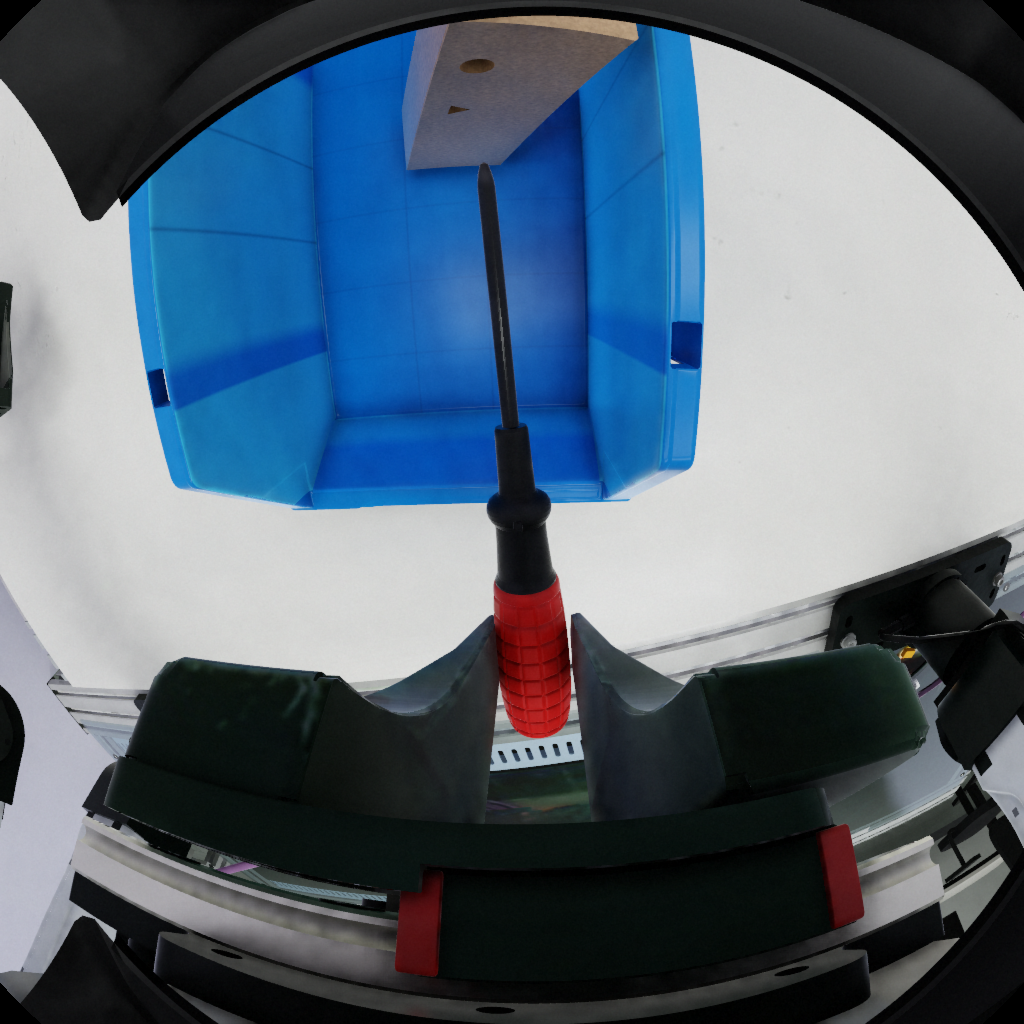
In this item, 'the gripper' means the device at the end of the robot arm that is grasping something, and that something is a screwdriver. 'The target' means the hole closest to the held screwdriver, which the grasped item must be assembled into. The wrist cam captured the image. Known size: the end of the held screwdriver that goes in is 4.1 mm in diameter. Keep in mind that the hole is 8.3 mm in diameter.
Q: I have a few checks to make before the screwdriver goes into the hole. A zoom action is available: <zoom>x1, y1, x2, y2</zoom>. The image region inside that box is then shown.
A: <zoom>310, 0, 640, 330</zoom>
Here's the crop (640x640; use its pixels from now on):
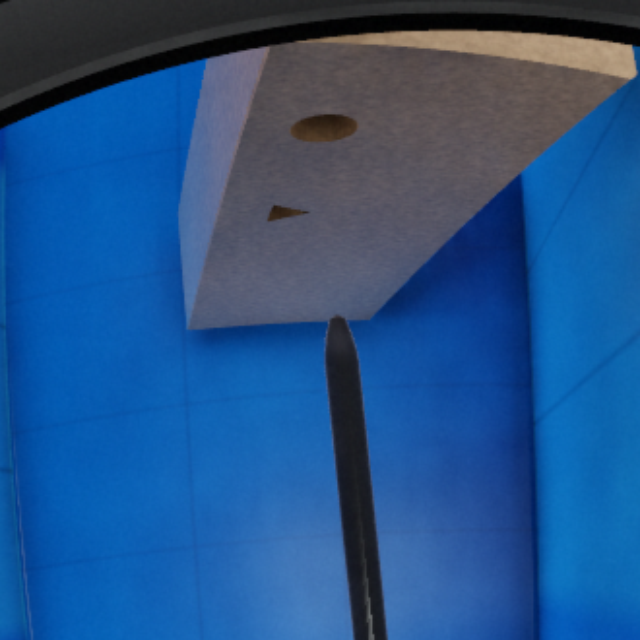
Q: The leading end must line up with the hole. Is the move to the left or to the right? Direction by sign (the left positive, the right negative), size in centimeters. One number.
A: -0.06
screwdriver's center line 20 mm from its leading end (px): (353, 468)
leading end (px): (336, 316)
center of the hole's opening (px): (324, 128)
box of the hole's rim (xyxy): [290, 114, 358, 142]
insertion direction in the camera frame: [-0.08, -0.90, -0.44]
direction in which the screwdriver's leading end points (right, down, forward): [-0.10, -0.92, -0.38]
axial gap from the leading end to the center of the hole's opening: 2.73 cm
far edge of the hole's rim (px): (325, 142)
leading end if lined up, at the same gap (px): (341, 316)
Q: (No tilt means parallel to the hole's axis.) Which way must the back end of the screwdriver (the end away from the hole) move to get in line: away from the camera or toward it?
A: Away from the camera
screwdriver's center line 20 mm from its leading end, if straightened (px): (351, 470)
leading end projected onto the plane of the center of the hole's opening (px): (319, 128)
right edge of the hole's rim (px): (358, 126)
